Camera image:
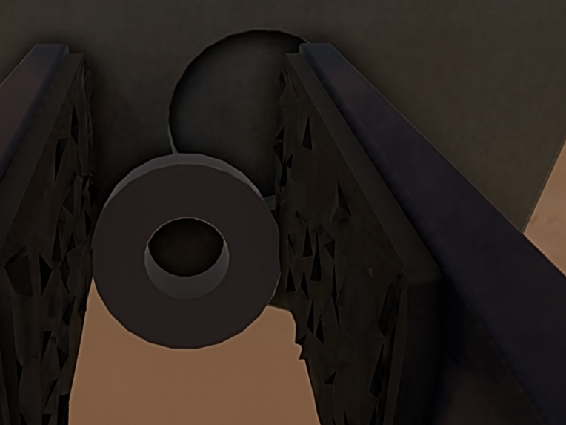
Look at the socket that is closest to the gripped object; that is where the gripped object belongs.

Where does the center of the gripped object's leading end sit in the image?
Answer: (185,238)

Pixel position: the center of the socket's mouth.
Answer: (260,123)

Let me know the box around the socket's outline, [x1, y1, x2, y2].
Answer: [167, 29, 352, 211]

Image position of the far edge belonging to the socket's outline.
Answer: (277,209)

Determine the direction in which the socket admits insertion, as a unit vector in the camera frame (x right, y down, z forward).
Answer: [-0.05, -0.29, 0.95]

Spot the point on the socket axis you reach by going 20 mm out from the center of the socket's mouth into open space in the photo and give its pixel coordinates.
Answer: (280,162)

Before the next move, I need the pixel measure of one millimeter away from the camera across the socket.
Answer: 7.5

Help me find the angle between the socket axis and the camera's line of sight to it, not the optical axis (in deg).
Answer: 13 degrees

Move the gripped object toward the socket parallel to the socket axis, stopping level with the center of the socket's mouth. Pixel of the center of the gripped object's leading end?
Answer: (185,229)

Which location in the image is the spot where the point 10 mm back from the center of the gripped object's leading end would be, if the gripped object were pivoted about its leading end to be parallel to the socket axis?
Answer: (186,268)

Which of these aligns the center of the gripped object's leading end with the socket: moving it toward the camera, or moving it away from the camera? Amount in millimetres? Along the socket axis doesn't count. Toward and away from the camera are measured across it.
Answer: toward, 12.1 mm

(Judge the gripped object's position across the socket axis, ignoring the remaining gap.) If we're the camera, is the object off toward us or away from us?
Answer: away from us

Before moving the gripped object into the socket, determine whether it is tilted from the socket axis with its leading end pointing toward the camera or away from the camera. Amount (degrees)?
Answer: away, 6 degrees

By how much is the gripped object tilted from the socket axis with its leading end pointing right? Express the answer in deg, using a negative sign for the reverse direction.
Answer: -1

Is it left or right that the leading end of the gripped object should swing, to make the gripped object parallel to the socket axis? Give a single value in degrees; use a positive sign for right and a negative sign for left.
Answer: 1
